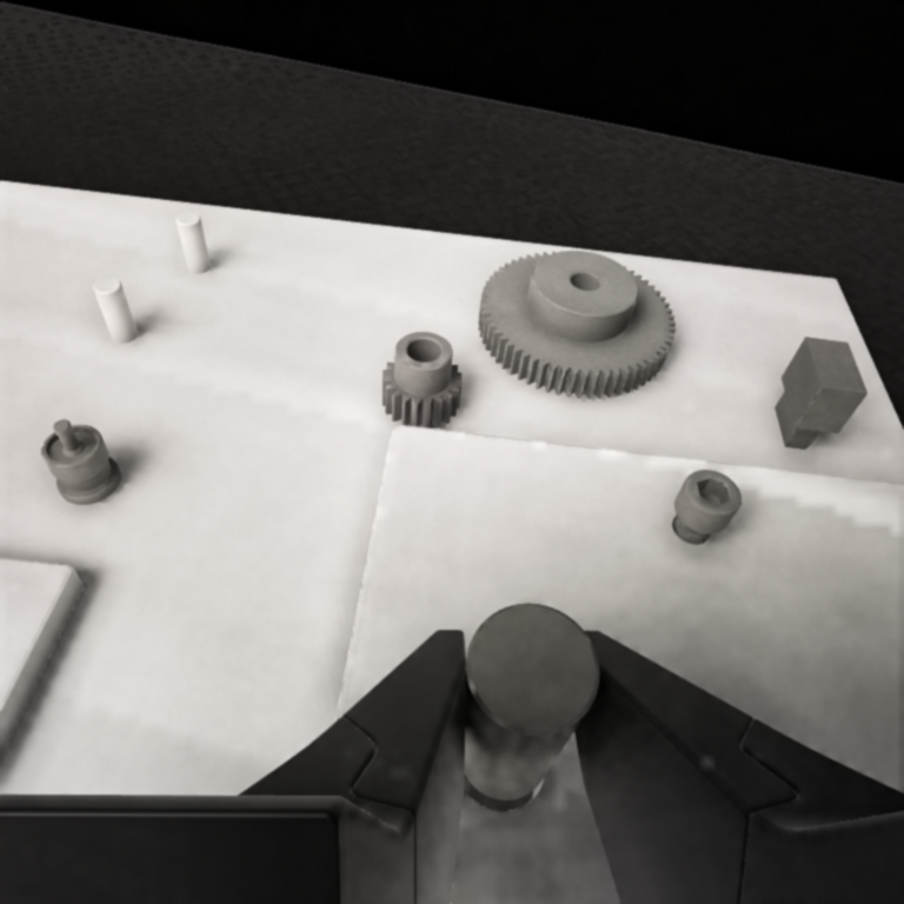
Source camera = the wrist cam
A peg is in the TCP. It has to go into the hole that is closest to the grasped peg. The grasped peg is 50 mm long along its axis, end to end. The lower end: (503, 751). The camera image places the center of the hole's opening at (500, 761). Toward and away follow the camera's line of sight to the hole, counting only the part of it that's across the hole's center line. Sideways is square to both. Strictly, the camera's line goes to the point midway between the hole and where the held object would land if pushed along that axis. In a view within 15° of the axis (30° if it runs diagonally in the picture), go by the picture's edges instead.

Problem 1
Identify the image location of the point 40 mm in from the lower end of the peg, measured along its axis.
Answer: (525, 687)
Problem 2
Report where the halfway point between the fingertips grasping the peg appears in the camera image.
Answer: (507, 665)
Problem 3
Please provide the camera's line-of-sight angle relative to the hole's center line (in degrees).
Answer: 18.3 degrees
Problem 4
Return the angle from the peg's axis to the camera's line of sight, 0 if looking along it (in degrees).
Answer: 12.0 degrees
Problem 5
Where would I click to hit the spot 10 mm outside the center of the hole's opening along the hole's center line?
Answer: (508, 743)
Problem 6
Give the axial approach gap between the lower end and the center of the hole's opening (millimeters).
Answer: 6.0 mm
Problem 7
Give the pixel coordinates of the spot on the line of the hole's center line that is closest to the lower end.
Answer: (505, 750)
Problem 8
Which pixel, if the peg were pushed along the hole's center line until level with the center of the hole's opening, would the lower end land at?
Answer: (499, 761)
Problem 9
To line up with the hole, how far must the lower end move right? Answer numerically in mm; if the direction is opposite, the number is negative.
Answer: 0.2
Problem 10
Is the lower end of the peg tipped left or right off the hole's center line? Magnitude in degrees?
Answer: Right, 0.8 degrees
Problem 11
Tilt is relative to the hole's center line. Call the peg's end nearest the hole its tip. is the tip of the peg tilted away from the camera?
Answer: yes
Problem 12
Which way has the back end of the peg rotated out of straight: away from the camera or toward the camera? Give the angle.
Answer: Toward the camera, 7.1°
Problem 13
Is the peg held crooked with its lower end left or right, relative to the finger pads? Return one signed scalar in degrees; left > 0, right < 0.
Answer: 0.0
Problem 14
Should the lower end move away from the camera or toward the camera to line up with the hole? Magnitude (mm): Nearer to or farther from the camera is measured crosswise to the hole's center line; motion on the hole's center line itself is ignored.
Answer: Away, 0.1 mm
